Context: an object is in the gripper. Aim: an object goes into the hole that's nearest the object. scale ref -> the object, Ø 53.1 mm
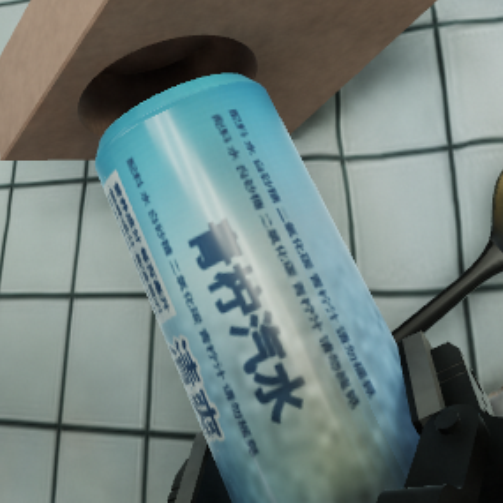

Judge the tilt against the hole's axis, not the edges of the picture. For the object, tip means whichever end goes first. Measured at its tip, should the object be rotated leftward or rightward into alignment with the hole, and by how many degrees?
Rightward, 6°
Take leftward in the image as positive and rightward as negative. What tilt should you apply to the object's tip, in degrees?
-6°
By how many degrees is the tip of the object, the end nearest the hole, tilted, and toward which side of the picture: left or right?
6° to the left
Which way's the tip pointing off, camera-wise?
Toward the camera.
